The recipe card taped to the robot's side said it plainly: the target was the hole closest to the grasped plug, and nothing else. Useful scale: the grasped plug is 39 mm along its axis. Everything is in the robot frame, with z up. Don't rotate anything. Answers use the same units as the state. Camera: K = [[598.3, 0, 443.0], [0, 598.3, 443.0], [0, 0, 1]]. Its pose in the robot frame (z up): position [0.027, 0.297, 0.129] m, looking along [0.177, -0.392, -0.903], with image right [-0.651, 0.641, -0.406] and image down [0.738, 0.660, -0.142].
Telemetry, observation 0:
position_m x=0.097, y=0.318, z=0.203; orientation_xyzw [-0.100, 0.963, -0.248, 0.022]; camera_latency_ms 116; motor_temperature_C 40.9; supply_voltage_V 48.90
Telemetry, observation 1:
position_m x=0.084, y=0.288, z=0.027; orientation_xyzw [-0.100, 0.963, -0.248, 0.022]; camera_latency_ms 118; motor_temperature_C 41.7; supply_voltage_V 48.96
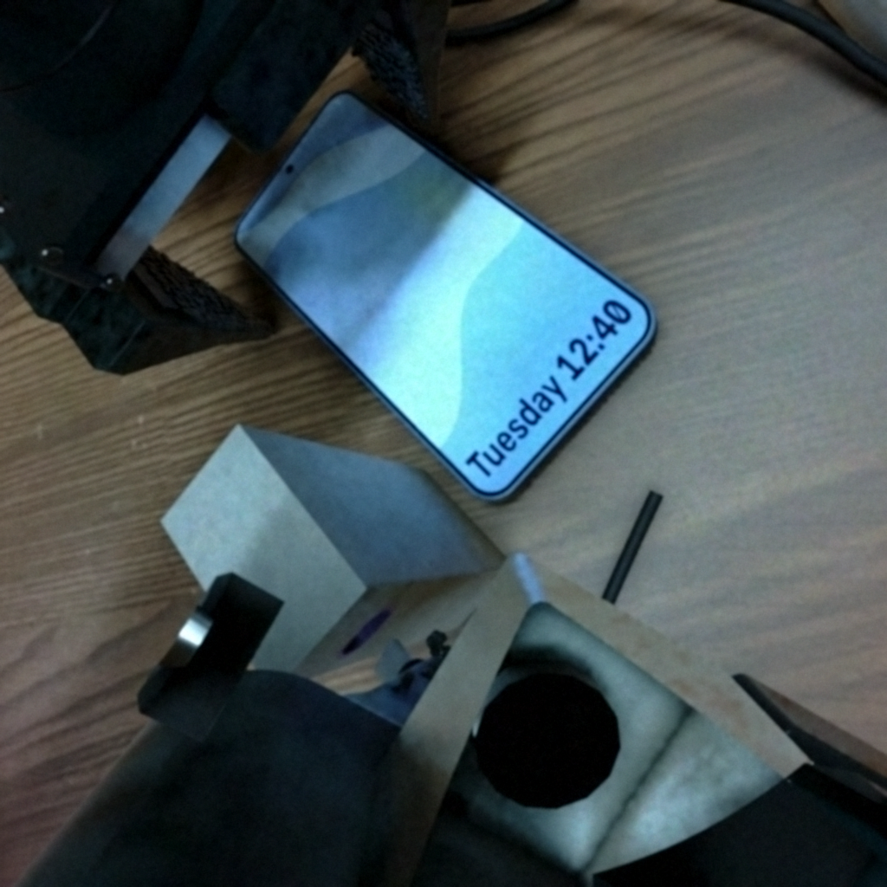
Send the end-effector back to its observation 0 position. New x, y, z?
x=0.097, y=0.318, z=0.203
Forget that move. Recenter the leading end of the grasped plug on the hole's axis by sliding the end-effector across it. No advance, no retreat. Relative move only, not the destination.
x=0.000, y=0.000, z=0.000
